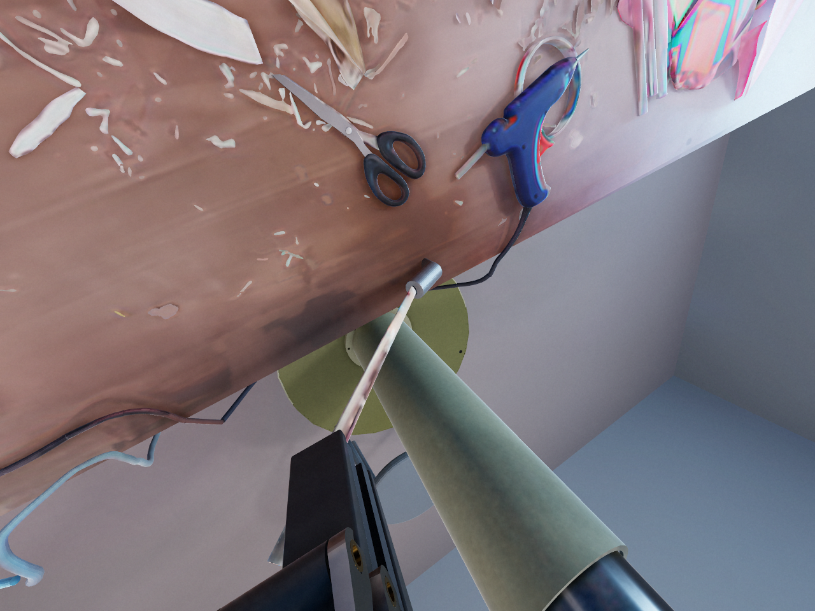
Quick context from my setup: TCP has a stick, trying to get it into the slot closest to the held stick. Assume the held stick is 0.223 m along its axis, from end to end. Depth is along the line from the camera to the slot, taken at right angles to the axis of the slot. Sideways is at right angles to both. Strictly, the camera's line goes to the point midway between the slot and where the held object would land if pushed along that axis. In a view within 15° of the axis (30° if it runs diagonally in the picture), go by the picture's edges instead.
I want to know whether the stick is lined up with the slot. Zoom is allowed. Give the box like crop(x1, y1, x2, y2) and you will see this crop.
crop(350, 230, 450, 330)
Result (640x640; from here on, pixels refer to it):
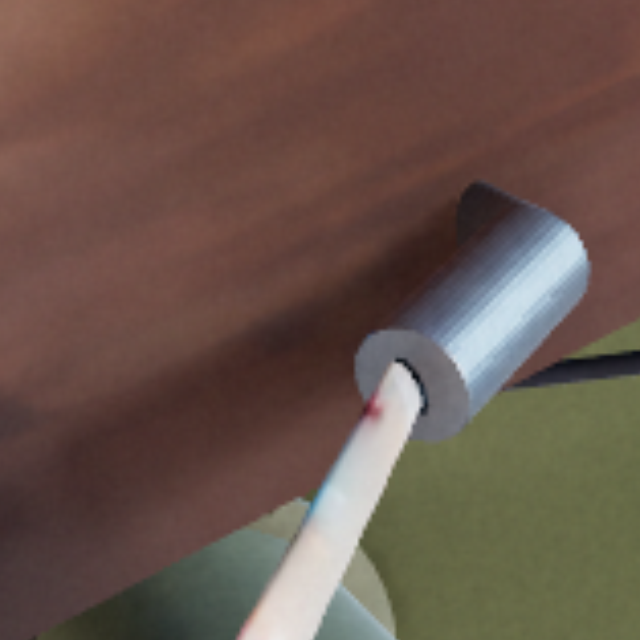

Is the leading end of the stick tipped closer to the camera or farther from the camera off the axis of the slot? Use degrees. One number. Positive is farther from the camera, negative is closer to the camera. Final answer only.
16

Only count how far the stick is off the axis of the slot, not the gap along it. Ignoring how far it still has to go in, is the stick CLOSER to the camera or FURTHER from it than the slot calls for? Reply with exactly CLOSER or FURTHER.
CLOSER

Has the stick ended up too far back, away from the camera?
No

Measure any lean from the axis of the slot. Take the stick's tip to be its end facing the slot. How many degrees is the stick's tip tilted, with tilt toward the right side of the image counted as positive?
-9°

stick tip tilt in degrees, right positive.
-9

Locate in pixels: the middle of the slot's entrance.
[411, 386]

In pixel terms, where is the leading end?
[405, 383]

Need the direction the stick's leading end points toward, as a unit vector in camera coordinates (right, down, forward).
[0.23, -0.48, 0.85]

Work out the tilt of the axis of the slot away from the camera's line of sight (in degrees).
43

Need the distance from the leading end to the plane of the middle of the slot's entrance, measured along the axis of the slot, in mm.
2.9

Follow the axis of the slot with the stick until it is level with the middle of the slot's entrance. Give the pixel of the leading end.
[414, 374]

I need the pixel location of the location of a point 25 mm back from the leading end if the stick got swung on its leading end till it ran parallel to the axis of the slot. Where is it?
[323, 467]
